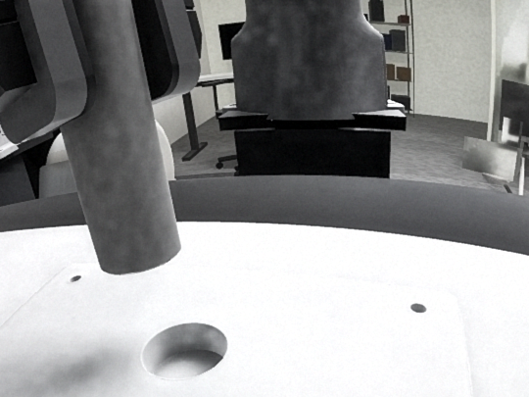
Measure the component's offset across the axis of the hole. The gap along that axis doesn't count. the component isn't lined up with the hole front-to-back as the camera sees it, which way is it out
back, away from the camera
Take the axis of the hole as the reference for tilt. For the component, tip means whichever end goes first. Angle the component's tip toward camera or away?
away
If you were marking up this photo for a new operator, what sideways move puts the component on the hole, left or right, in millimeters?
Right, 3.8 mm
